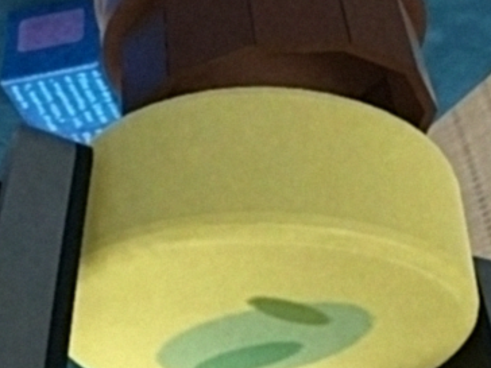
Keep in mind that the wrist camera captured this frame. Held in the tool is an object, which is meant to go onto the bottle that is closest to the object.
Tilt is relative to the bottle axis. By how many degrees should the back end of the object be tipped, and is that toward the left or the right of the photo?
6°, toward the right.

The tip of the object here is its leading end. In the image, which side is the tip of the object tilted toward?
Right

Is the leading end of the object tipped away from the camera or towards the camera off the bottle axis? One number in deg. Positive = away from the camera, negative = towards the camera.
7

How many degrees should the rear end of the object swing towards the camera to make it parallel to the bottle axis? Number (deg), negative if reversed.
-7

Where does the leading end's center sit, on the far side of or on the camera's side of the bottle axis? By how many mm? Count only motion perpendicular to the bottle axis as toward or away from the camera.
Camera's side, 0.4 mm

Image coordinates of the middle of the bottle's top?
(280, 141)

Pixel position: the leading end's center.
(260, 211)

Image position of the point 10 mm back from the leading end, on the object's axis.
(260, 298)

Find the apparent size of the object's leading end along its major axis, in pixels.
394 px

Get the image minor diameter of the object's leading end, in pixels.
221 px

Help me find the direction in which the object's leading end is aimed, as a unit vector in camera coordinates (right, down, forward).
[0.00, -0.65, 0.76]

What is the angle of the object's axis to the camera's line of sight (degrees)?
57 degrees

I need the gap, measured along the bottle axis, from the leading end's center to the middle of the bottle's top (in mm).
8.3 mm

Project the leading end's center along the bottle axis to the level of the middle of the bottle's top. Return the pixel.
(251, 143)
